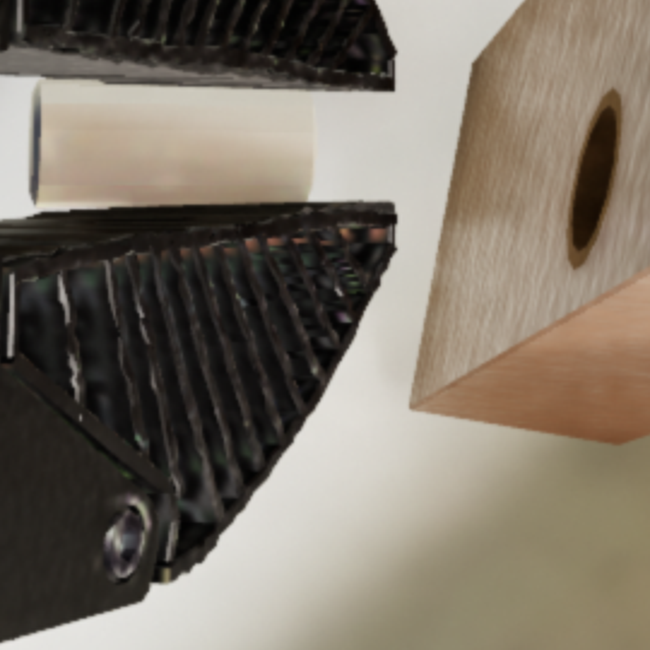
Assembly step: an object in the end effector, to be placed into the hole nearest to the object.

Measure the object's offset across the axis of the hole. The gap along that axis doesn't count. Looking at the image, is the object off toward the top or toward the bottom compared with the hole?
It's off toward the bottom of the image.
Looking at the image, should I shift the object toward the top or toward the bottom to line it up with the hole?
Shift it toward the top of the image.
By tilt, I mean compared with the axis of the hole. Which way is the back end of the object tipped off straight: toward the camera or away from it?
The back end is tipped toward the camera.
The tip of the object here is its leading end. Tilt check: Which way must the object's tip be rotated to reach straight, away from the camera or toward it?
The tip must be rotated 5° toward the camera.
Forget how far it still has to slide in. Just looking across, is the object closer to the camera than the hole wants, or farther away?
farther away
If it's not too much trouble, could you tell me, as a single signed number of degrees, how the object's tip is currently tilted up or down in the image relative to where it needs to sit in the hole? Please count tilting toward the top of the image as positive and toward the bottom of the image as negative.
+11°
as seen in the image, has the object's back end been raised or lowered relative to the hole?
it's been lowered.
